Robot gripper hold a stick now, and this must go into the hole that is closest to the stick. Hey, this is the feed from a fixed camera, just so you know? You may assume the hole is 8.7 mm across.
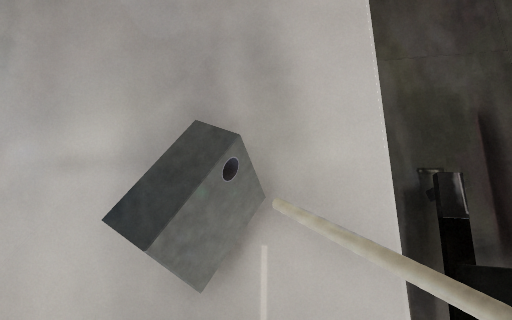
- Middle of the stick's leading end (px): (274, 201)
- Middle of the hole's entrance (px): (230, 169)
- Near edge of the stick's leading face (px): (271, 200)
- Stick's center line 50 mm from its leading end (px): (472, 302)
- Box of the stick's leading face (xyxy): [270, 196, 278, 207]
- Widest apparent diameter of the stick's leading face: 12 px
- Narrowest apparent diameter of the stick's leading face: 6 px
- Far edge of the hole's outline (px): (236, 172)
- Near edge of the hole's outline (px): (224, 166)
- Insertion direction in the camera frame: [-0.81, -0.30, 0.51]
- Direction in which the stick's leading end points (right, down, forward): [-0.73, -0.30, 0.61]
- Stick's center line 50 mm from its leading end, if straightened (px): (472, 289)
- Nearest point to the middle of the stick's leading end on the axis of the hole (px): (287, 192)
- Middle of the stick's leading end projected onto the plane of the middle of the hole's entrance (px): (216, 176)
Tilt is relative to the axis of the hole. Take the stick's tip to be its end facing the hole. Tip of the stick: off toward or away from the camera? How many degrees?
Away, 7°
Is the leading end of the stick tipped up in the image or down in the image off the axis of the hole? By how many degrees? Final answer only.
Up, 2 deg
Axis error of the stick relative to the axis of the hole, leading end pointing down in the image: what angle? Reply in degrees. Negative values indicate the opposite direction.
-2
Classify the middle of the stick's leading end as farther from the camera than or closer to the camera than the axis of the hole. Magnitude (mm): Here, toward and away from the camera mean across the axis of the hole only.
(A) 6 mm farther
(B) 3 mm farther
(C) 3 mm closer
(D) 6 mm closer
D
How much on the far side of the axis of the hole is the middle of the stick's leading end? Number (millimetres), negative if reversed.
-6
